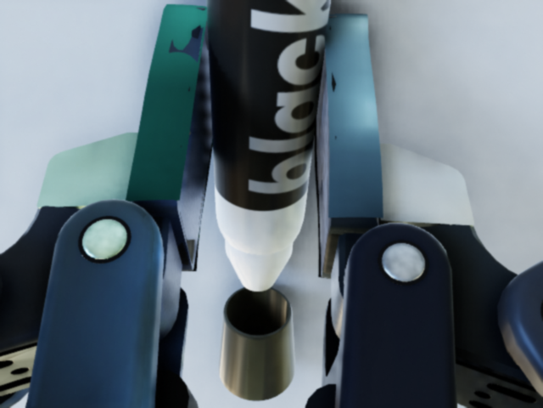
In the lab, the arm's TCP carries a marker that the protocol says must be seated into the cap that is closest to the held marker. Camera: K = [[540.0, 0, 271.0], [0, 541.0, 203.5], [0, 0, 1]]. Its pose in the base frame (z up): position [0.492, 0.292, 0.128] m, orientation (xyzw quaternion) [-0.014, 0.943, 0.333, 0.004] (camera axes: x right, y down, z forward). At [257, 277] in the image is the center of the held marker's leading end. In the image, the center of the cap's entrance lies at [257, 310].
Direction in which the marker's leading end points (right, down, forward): [-0.04, 0.75, 0.66]
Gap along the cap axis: 8.5 mm
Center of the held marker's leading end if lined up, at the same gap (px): [258, 284]
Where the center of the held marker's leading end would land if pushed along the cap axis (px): [257, 302]
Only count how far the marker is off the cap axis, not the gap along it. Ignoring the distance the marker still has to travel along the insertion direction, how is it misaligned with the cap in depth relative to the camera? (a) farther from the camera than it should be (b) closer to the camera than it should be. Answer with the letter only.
a
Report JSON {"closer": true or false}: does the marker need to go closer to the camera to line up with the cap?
{"closer": true}
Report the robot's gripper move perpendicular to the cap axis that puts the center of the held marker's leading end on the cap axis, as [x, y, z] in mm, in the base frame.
[-0.1, 0.0, 2.2]
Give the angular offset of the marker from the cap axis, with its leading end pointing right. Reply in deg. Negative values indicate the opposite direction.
-1
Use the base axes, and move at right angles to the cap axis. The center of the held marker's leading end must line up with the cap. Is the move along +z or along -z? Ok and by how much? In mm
2.2 mm +z
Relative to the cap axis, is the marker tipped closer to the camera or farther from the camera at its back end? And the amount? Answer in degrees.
3° closer
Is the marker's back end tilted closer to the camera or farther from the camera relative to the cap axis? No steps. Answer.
Closer
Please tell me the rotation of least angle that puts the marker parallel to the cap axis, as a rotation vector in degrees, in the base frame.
[3, 0, 1]
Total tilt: 3°
